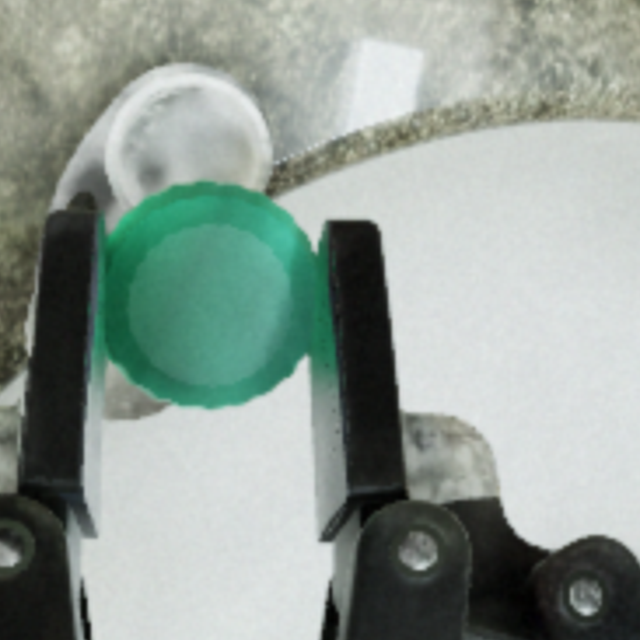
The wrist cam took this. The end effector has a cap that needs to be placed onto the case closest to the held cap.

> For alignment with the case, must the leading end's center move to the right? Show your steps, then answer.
Leading end at (206, 291), case at (188, 157)
Gap along the axis ≈ 22.8 mm
Pushed straight on, it lands at (197, 256)
Its miss has a component of 9.6 px to the right
Scale that way ≈ 6.14 px/mm
Offset = 9.6 / 6.14 = 1.6 mm
Final answer: No
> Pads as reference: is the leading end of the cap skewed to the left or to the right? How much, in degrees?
Left, 1 deg
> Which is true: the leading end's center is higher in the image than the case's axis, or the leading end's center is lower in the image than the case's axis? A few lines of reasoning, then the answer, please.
Leading end at (206, 291), case at (188, 157)
Gap along the axis ≈ 22.8 mm
Pushed straight on, it lands at (197, 256)
Its miss has a component of 99.1 px toward the bottom of the picture
Scale that way ≈ 6.06 px/mm
Offset = 99.1 / 6.06 = 16.4 mm
Final answer: Lower
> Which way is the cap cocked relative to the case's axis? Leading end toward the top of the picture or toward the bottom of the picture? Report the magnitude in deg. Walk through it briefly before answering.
Leading end at (206, 291)
10 mm back along its center line: (210, 306)
If it were straight, that would be at (211, 310)
The difference has a component of 4.5 px toward the top of the picture
At about 7.36 px/mm, that's 4.5 / 7.36 = 0.6 mm
Its back end leans asin(0.6 / 10) = 3° that way, so its leading end points toward the bottom of the picture
Final answer: Down, 3 deg
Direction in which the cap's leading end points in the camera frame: [0.00, -0.14, 0.99]
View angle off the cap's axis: 12 deg
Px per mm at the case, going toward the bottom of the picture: 6.2
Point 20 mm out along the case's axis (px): (195, 173)
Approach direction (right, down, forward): [-0.01, -0.20, 0.98]
